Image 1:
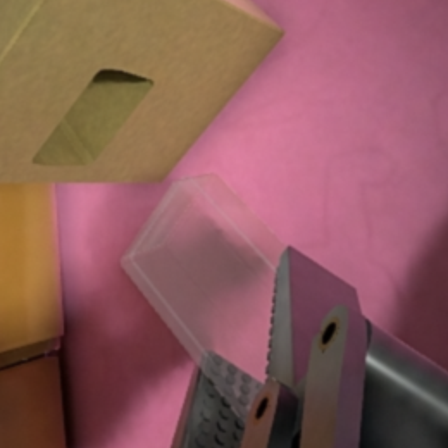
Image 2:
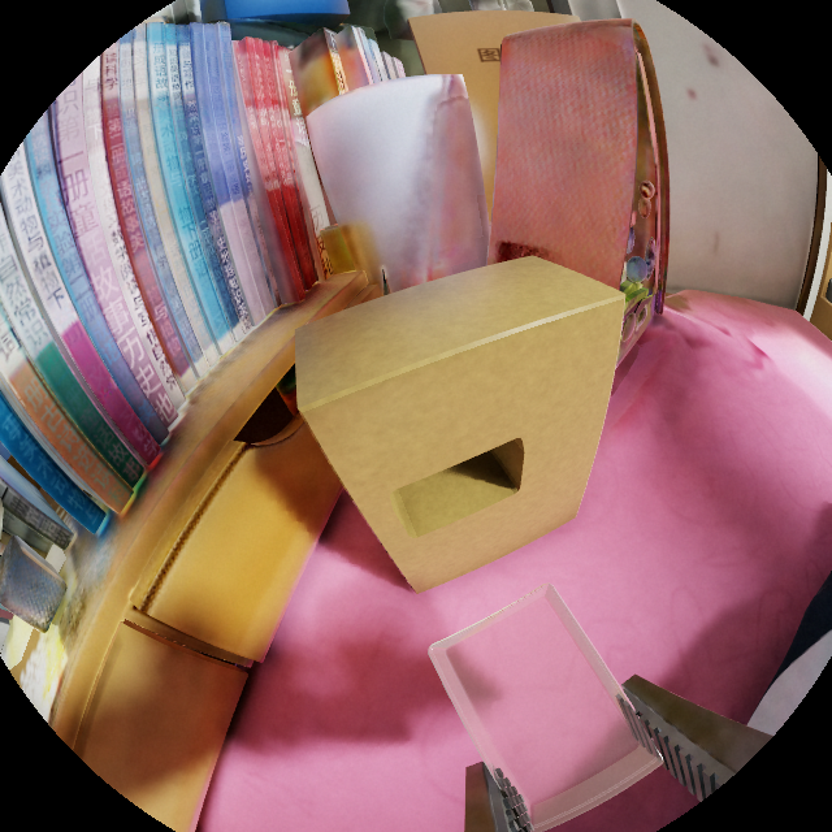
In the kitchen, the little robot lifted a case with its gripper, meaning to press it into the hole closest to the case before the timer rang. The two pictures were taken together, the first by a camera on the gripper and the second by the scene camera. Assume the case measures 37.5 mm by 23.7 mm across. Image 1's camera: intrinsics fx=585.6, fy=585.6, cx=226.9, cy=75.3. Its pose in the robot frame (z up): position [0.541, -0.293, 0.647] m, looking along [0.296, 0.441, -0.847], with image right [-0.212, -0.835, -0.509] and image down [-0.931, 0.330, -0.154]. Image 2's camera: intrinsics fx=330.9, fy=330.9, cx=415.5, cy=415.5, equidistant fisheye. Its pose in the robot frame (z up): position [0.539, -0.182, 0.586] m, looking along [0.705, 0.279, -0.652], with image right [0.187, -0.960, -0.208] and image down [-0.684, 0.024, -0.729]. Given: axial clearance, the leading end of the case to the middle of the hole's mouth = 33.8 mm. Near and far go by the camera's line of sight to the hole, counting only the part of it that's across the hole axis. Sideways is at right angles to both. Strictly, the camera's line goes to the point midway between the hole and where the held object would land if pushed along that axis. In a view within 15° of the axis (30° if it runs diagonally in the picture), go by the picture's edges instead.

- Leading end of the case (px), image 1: x=165, y=213
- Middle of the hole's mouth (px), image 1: x=95, y=120
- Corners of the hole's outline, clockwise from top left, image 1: x=101, y=66, x=158, y=79, x=89, y=167, x=27, y=165
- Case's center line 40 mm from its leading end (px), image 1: x=249, y=310
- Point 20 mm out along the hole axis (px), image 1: x=127, y=164
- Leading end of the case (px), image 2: x=490, y=617
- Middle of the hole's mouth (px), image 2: x=463, y=492
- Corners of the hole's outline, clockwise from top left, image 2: x=385, y=493, x=524, y=434, x=521, y=490, x=409, y=540
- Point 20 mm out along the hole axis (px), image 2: x=494, y=547
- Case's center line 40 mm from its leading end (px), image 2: x=558, y=733
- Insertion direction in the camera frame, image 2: [-0.32, -0.58, 0.75]
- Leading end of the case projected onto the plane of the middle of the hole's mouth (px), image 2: x=446, y=527
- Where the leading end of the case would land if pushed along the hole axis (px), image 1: x=112, y=140

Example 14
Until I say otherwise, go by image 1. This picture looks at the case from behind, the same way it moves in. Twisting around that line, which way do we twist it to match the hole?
Clockwise.

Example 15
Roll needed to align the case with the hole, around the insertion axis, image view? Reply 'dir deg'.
cw 6

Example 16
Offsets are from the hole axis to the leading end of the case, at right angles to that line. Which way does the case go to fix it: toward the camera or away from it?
Toward the camera, 16.8 mm.

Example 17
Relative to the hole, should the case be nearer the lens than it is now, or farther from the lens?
Nearer

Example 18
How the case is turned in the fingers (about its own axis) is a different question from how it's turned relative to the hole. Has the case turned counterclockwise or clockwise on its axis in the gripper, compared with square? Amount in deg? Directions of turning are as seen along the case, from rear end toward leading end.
Counterclockwise, 1°

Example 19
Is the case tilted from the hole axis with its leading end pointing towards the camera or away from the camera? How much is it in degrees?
Towards, 1°

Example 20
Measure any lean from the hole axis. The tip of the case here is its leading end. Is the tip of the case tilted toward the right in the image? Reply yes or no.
no

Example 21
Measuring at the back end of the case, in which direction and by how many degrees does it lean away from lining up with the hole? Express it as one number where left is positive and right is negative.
-4°

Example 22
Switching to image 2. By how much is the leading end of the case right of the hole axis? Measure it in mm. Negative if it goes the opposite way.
-9.7

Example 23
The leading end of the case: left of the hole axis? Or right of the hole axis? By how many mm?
Left, 9.7 mm
